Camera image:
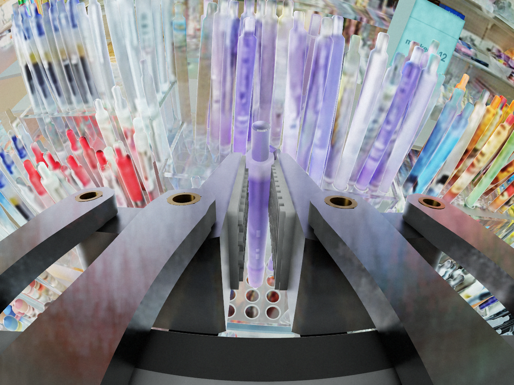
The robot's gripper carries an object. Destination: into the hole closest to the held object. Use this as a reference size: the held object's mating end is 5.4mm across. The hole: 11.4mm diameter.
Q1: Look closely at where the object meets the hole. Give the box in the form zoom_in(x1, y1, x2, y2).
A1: zoom_in(210, 230, 310, 330)
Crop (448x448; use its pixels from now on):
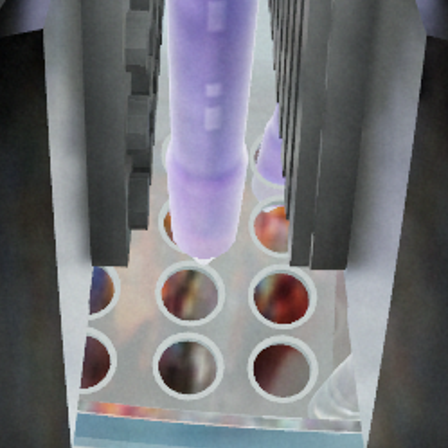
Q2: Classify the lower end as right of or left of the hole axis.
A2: Right
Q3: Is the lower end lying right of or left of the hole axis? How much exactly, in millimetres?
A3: 1 mm right
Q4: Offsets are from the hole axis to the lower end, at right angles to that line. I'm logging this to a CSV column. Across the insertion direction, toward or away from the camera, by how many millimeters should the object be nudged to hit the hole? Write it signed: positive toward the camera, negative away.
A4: -3
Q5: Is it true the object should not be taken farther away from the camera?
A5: No
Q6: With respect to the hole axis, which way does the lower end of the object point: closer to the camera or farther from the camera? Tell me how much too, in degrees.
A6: 1° closer
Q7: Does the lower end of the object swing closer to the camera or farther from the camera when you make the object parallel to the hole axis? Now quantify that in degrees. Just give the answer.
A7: 1° farther
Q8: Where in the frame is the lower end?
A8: [203, 261]
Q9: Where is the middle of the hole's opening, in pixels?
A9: [190, 292]
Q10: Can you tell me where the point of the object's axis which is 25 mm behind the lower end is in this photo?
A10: [205, 208]
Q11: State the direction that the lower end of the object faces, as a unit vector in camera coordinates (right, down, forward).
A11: [-0.02, 0.65, 0.76]
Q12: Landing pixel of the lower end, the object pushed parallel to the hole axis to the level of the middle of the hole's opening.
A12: [190, 308]
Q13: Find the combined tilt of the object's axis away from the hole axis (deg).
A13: 4
